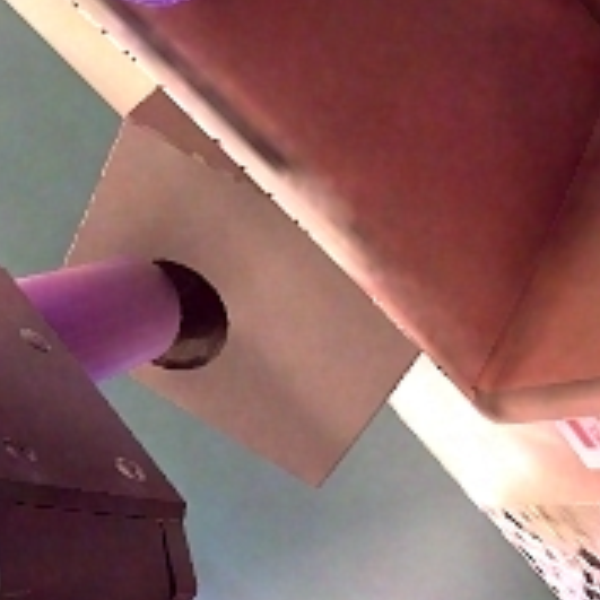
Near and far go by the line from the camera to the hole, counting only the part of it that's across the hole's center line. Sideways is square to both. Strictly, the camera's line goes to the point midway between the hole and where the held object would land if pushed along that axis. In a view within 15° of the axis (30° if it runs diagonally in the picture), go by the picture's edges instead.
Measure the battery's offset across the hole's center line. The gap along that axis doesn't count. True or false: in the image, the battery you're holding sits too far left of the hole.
True
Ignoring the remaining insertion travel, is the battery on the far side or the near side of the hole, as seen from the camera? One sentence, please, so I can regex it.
It is on the near side.
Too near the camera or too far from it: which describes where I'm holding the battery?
Too near the camera.
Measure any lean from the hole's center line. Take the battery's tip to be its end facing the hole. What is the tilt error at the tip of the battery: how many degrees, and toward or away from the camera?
14° away from the camera
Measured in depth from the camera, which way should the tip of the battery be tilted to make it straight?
Toward the camera
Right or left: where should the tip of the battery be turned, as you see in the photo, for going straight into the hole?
left
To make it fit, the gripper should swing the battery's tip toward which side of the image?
Left
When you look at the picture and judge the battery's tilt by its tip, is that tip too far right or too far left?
The tip is too far right.
